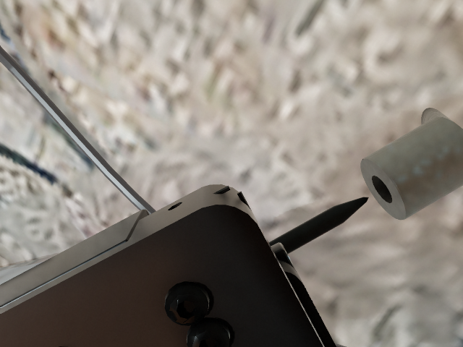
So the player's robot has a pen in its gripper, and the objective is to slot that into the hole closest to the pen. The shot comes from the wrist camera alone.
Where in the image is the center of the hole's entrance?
(381, 189)

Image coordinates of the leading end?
(369, 197)

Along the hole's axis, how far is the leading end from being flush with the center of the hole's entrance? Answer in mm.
4.9 mm

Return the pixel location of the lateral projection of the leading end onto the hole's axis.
(370, 195)

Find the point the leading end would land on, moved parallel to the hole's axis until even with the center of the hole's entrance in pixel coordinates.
(379, 190)
